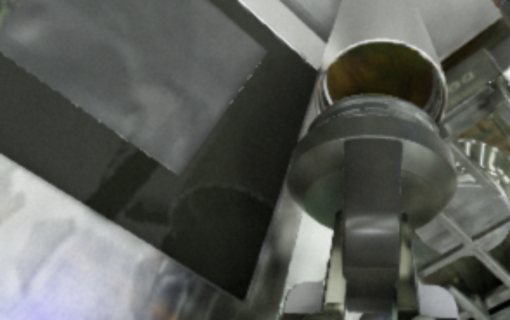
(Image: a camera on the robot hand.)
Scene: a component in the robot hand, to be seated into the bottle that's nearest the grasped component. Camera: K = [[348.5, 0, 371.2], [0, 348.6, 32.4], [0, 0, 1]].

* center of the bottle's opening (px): [381, 100]
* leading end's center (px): [372, 134]
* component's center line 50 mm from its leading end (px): [371, 240]
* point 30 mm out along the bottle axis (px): [382, 135]
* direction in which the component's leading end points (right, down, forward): [0.01, -0.59, 0.80]
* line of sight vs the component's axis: 53°
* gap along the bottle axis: 20 mm
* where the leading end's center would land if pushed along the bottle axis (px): [372, 112]
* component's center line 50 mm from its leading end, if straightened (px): [372, 218]
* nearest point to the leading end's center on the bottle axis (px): [381, 121]
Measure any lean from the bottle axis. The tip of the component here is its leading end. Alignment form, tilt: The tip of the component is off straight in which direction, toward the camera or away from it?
The tip is off straight by 16° toward the camera.
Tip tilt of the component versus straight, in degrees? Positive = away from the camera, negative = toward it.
-16°
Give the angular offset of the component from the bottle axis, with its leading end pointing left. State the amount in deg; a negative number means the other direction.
-1
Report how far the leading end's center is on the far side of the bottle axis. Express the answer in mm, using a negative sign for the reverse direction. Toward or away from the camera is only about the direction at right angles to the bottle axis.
8
